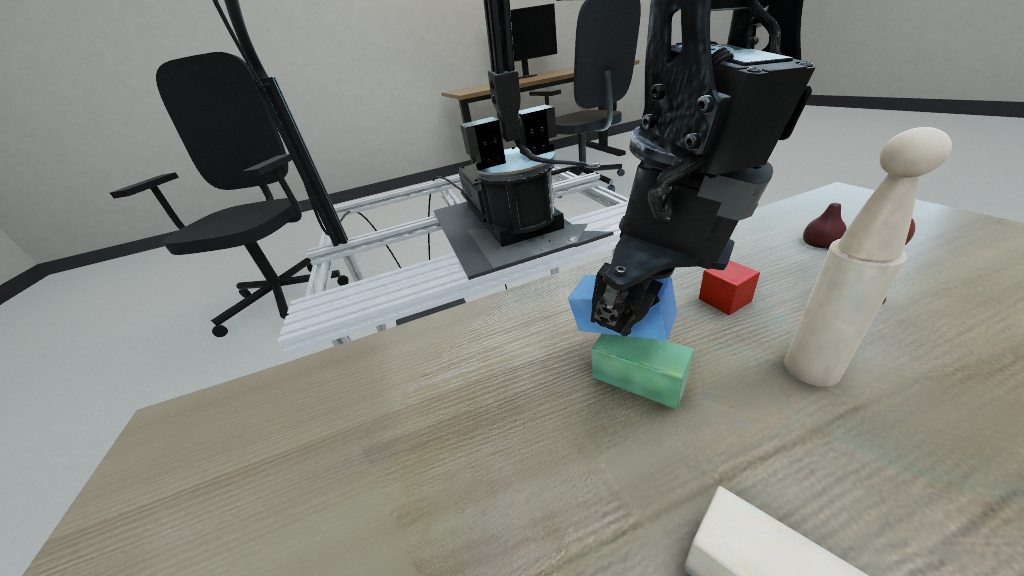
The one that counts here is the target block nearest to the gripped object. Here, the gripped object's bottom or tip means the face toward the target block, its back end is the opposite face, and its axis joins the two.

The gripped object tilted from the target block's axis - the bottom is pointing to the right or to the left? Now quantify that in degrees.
12.7° right
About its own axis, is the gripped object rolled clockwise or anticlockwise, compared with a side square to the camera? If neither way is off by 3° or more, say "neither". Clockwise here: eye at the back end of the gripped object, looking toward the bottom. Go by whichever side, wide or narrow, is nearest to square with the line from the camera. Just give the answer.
clockwise
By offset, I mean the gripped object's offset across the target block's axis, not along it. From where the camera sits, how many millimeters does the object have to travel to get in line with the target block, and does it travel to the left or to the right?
10 mm, to the right
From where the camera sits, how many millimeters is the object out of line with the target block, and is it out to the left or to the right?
10 mm, to the left
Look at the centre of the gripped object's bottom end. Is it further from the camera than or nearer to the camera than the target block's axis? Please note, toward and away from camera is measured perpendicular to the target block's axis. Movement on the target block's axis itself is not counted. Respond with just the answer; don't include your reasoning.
further
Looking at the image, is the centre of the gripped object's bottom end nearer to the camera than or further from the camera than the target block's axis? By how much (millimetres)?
8 mm further
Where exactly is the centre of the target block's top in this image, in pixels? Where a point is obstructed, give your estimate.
(641,347)
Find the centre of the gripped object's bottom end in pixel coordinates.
(626,322)
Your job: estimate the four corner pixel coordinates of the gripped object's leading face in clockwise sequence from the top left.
(594,306), (678,313), (666,343), (578,331)
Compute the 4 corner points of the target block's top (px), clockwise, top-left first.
(608,322), (694,347), (682,379), (590,347)
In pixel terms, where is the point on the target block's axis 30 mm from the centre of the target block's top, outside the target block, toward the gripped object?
(644,312)
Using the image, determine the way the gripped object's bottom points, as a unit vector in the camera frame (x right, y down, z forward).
[0.35, 0.82, 0.46]
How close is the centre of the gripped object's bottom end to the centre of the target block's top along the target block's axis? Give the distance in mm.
14 mm
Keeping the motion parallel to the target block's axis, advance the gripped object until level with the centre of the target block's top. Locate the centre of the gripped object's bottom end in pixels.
(625,338)
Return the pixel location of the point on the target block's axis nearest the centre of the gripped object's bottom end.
(642,332)
